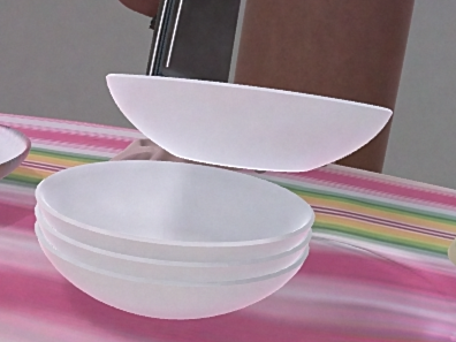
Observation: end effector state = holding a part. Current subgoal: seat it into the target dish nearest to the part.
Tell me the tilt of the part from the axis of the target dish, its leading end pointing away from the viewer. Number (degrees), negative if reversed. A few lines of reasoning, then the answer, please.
If it were straight, the part would be seen about 78° from end-on
It's seen about 84° from end-on
Its top leans 84 - 78 = 6° away from the viewer, so its leading end points toward the viewer
So: -6
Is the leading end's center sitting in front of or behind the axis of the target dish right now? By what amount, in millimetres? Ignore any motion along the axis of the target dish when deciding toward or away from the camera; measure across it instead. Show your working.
Leading end at (240, 159), target dish at (176, 193)
Gap along the axis ≈ 11.6 mm
Pushed straight in, it lands at (235, 198)
Its miss has a component of 1.5 px away from the viewer
Scale that way ≈ 0.97 px/mm
Offset = 1.5 / 0.97 = 1.5 mm
So: behind, 1.5 mm
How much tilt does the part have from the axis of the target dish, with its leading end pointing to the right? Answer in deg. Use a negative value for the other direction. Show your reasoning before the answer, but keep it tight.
Leading end at (240, 159)
10 mm back along its center line: (245, 123)
If it were straight, that would be at (245, 123)
The difference has a component of 0.3 px to the left
At about 3.64 px/mm, that's 0.3 / 3.64 = 0.1 mm
Its top leans asin(0.1 / 10) = 1° that way, so its leading end points to the right
So: 1
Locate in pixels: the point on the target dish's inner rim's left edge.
(48, 180)
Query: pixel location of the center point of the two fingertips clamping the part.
(184, 91)
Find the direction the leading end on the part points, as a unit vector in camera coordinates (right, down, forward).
[-0.14, 0.95, 0.27]
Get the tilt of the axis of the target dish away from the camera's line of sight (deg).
74°
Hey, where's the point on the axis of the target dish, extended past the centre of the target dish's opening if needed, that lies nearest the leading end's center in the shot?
(180, 153)
